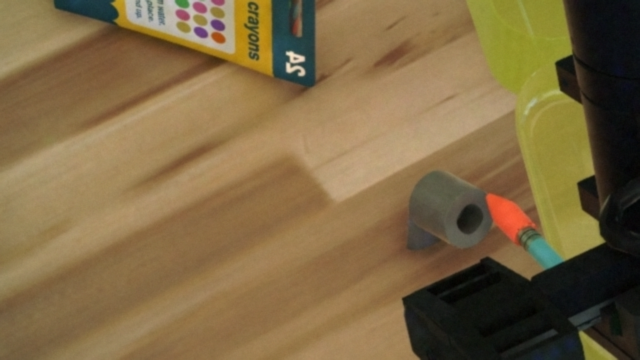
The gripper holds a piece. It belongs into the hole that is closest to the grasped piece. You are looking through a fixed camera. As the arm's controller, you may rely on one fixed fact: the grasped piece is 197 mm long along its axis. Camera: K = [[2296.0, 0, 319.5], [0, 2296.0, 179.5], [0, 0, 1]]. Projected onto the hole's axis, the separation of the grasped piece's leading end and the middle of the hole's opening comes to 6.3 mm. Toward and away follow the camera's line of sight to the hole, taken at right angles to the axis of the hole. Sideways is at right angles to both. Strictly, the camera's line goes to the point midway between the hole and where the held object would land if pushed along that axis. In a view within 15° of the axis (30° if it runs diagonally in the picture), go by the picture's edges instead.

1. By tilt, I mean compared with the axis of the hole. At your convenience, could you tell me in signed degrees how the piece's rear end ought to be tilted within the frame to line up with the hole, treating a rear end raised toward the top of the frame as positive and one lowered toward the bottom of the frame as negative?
+14°
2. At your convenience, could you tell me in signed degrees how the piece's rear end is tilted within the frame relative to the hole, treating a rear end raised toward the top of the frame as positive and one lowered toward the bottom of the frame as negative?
-14°
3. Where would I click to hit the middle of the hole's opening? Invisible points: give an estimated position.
x=470, y=219
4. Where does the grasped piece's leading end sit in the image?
x=492, y=200
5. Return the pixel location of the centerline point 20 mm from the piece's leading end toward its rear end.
x=521, y=230
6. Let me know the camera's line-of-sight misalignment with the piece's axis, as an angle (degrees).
47 degrees
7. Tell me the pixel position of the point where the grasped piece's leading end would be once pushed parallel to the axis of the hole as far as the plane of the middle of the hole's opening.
x=482, y=194
